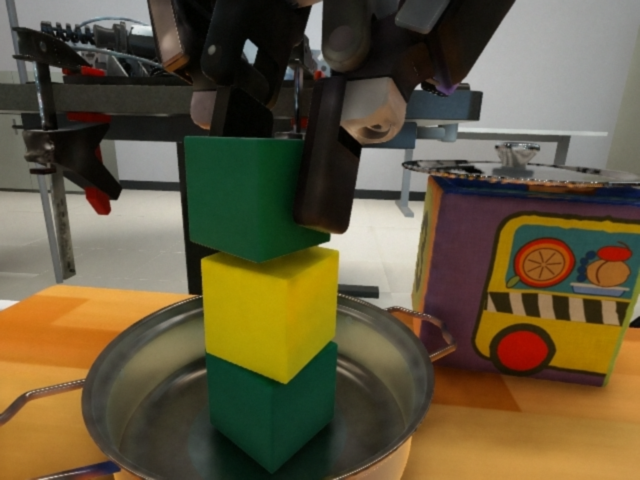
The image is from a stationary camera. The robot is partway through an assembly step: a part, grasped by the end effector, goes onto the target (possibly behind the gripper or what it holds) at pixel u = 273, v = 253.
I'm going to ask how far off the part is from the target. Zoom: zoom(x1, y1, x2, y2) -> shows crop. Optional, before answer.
zoom(110, 70, 370, 330)
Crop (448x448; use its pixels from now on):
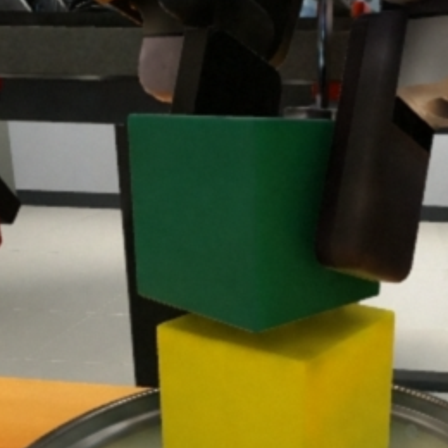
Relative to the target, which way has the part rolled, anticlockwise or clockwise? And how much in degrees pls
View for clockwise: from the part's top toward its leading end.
10° clockwise
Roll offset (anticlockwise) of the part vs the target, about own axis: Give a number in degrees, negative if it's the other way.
-10
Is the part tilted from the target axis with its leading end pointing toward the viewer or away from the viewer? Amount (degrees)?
1° toward
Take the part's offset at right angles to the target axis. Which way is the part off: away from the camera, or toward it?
away
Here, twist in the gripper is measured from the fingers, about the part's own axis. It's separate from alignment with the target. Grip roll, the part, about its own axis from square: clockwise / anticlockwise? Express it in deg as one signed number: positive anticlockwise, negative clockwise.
-11
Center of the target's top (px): (281, 316)
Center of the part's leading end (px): (261, 295)
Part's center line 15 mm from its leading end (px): (260, 207)
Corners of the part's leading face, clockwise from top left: (135, 295), (265, 268), (381, 296), (255, 335)
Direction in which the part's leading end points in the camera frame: [-0.03, 0.96, 0.26]
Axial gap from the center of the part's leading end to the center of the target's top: 3.1 mm
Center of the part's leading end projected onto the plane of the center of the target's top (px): (261, 313)
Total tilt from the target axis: 1°
